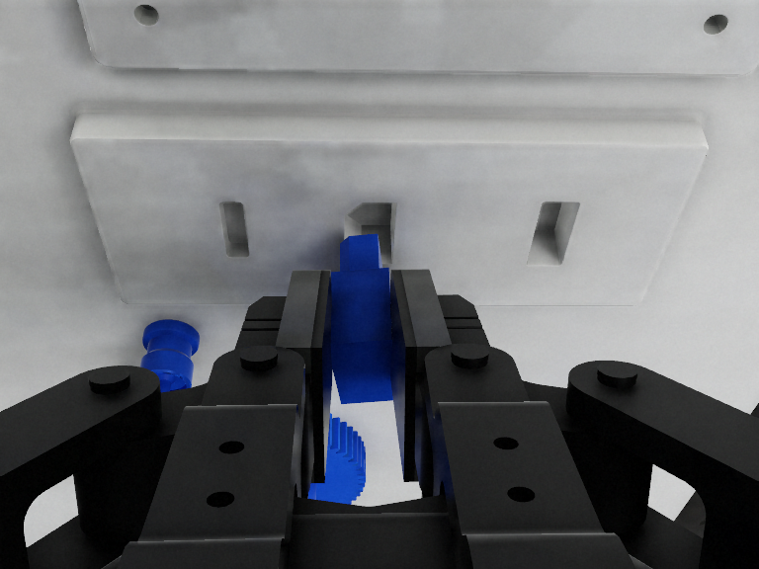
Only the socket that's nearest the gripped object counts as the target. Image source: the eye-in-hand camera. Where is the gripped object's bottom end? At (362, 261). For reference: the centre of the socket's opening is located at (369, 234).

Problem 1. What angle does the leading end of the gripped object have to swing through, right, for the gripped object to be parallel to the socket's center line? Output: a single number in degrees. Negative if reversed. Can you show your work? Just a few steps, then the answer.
Leading end at (362, 261)
20 mm back along its center line: (364, 343)
If it were straight, that would be at (363, 343)
The difference has a component of 1.2 px right
At about 5.28 px/mm, that's 1.2 / 5.28 = 0.2 mm
Its back end leans asin(0.2 / 20) = 1° that way, so its leading end points left
=> +1

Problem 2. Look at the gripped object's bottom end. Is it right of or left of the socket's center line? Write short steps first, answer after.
Leading end at (362, 261), socket at (369, 234)
Gap along the axis ≈ 4.0 mm
Pushed straight in, it lands at (362, 246)
Its miss has a component of 7.4 px left
Scale that way ≈ 4.89 px/mm
Offset = 7.4 / 4.89 = 1.5 mm
=> left

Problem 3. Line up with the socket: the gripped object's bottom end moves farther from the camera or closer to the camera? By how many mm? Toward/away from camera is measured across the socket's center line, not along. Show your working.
Leading end at (362, 261), socket at (369, 234)
Gap along the axis ≈ 4.0 mm
Pushed straight in, it lands at (362, 246)
Its miss has a component of 11.9 px farther from the camera
Scale that way ≈ 3.21 px/mm
Offset = 11.9 / 3.21 = 3.7 mm
=> closer, 3.7 mm

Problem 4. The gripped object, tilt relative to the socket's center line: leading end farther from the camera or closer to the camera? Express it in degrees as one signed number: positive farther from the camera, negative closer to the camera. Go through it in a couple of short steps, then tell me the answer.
If it were straight, the gripped object would be seen about 50° from end-on
It's seen about 51° from end-on
Its back end leans 51 - 50 = 1° farther from the camera, so its leading end points closer to the camera
=> -1
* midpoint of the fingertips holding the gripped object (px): (361, 335)
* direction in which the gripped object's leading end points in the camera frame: [-0.03, -0.79, 0.61]
